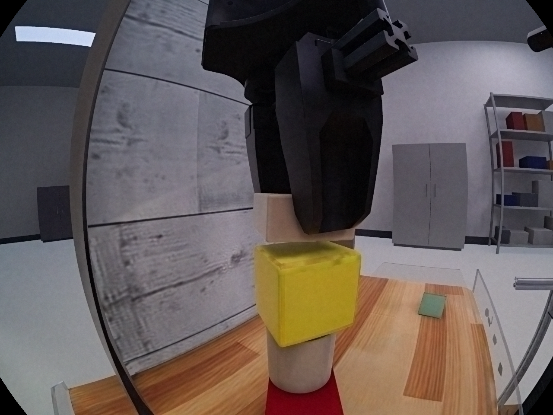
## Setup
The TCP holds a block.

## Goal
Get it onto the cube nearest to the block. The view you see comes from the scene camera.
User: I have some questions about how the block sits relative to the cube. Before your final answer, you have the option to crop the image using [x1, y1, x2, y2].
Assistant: [190, 140, 410, 360]
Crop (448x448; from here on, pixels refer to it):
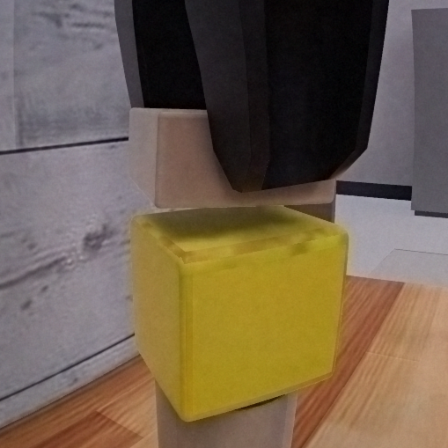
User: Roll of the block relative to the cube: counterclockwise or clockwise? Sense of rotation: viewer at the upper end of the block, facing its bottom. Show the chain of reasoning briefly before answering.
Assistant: Across its bottom, its midline runs from (138, 190) to (292, 188)
Matched to the cube, that would run from (140, 192) to (288, 187)
So it's rolled about 6° clockwise
Final answer: clockwise
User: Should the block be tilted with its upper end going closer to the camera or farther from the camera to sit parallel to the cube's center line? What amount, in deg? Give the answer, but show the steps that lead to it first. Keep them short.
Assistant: If it were straight, the block would be seen about 79° from end-on
It's seen about 80° from end-on
Its upper end leans 80 - 79 = 1° farther from the camera, so its bottom points closer to the camera
Final answer: closer, 1 degree
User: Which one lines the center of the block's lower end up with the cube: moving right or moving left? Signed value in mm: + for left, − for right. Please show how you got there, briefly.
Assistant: Bottom at (220, 190), cube at (233, 219)
Gap along the axis ≈ 4.4 mm
Pushed straight on, it lands at (220, 213)
Its miss has a component of 13.5 px left
Scale that way ≈ 5.67 px/mm
Offset = 13.5 / 5.67 = 2.4 mm
Final answer: -2.4
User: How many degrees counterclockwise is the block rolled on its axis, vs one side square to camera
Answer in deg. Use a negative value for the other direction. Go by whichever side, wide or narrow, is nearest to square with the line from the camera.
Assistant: +20
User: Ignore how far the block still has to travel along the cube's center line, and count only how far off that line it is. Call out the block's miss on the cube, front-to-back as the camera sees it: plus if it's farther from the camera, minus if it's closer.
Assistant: +4.1 mm
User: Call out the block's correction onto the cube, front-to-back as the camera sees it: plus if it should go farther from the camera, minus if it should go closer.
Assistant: -4.1 mm
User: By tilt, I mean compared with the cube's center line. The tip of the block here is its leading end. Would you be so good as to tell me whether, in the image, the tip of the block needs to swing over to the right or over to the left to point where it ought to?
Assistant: It needs to swing 3° over to the right.
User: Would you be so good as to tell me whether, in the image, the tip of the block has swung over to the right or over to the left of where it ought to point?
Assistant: It has swung 3° over to the left.
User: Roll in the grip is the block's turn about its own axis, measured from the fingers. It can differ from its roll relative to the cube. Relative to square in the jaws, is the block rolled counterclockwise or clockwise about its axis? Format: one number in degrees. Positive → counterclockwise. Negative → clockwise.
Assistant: -6
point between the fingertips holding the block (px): (231, 165)
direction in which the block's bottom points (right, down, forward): [-0.04, 1.00, 0.06]
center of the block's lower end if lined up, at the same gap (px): (233, 194)
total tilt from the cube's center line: 3 degrees
